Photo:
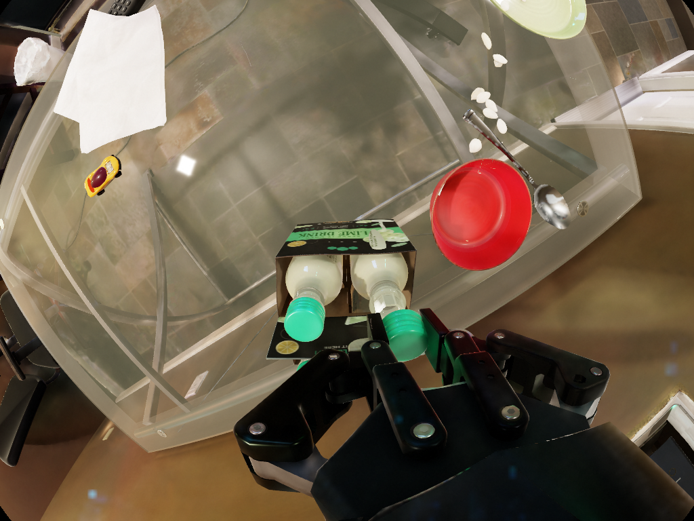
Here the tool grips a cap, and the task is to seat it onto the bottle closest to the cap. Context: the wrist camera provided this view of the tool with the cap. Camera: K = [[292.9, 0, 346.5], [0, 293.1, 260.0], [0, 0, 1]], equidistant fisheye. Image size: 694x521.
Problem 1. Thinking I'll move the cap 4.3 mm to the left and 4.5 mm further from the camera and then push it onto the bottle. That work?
No. Swing the cap's tail end 11 deg nearer to the camera, pivoting on its leading end. Then make that move, and slide it straight on.
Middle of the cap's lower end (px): (400, 325)
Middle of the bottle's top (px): (391, 317)
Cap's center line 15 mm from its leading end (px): (405, 344)
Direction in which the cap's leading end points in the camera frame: [-0.04, -0.53, 0.85]
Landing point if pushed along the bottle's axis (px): (396, 309)
